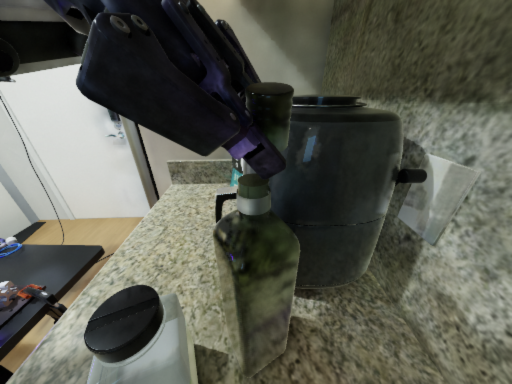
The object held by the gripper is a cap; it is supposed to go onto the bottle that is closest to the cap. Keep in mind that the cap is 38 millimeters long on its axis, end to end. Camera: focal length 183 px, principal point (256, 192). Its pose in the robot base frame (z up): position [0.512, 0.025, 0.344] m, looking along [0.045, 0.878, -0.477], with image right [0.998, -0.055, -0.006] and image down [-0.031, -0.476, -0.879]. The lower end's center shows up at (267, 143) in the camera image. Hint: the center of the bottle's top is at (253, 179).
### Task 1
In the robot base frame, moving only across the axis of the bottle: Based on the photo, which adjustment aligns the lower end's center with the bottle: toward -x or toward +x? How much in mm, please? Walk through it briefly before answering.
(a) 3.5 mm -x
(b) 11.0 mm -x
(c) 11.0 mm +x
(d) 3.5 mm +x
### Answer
Move to the right ≈ -11.2 mm, along [1.00, -0.08, 0.00]
Move further from the camera ≈ 2.5 mm, along [0.08, 1.00, 0.00]
x: -11.2 × 1.0 + 2.5 × 0.08 = -11.0 mm
Answer: b
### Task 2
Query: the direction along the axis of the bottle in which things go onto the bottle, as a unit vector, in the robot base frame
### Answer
[0.00, 0.00, -1.00]
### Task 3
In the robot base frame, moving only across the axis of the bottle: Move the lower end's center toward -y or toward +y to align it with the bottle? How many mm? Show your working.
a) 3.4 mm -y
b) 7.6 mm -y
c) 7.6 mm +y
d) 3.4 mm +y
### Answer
Move to the right ≈ -11.2 mm, along [1.00, -0.08, 0.00]
Move further from the camera ≈ 2.5 mm, along [0.08, 1.00, 0.00]
y: -11.2 × -0.08 + 2.5 × 1.0 = 3.4 mm
Answer: d
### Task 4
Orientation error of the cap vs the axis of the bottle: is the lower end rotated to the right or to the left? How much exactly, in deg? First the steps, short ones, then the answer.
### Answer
Lower end at (267, 143)
30 mm back along its center line: (269, 101)
If it were straight, that would be at (268, 99)
The difference has a component of 0.0 px to the right
At about 1.5 px/mm, that's 0.0 / 1.5 = 0.0 mm
Its rear end leans asin(0.0 / 30) = 0° that way
Answer: 0 deg
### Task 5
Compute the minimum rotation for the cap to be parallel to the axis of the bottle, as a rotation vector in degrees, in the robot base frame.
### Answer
[-14, 1, 0]
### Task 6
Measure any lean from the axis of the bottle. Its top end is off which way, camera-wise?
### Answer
Toward the camera.
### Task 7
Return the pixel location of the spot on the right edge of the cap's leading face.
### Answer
(287, 143)
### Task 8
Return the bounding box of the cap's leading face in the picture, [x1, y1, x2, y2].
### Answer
[247, 134, 287, 153]
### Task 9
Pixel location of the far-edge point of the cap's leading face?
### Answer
(267, 134)
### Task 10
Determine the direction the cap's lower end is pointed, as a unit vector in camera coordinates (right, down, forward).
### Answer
[0.01, 0.74, 0.67]
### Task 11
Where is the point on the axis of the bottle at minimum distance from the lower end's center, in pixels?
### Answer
(252, 142)
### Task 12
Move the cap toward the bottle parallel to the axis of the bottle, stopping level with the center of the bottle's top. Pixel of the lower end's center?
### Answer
(266, 180)
